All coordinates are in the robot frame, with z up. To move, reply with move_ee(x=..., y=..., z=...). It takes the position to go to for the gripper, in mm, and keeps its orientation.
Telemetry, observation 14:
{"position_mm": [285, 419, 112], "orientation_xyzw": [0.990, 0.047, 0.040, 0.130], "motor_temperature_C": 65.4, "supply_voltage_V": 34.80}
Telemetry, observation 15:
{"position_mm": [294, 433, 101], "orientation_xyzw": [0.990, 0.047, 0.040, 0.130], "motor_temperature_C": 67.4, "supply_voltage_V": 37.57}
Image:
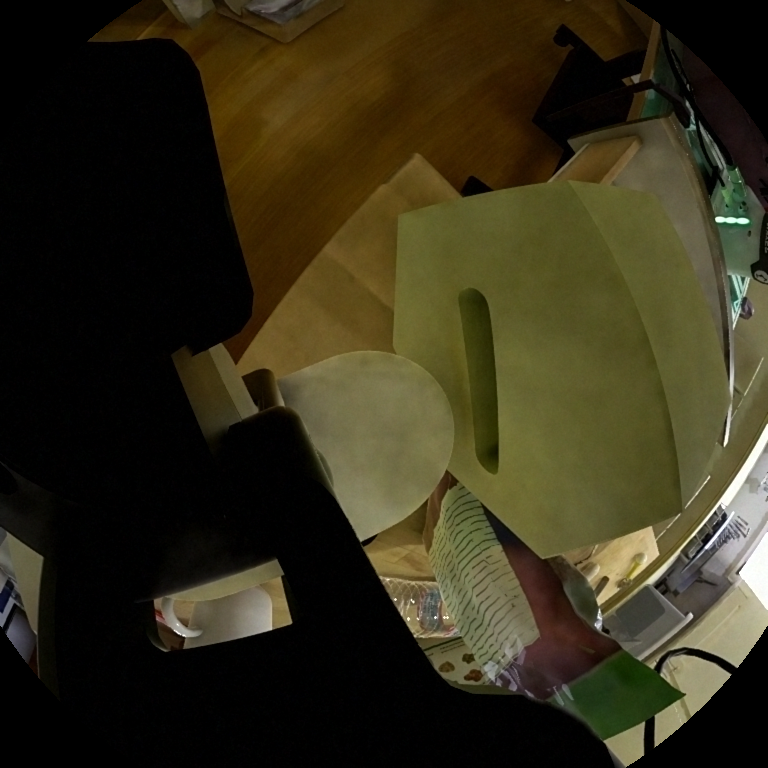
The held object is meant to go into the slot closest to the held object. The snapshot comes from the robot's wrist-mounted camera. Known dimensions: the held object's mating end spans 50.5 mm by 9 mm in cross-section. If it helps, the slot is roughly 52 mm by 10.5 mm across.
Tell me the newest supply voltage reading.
37.57 V
